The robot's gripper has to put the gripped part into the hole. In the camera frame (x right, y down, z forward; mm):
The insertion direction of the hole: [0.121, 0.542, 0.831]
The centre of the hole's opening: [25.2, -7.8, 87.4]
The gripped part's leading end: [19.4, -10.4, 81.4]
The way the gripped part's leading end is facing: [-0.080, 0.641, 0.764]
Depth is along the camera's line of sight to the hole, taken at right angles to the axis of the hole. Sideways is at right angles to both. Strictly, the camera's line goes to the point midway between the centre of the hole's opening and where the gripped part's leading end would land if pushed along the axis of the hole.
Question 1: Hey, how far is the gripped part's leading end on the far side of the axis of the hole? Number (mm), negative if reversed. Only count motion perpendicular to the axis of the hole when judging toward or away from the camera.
-2.3
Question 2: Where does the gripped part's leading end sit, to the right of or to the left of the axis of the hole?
left
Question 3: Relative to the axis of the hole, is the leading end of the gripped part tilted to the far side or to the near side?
near side
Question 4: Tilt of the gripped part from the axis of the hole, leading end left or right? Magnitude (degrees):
9° left
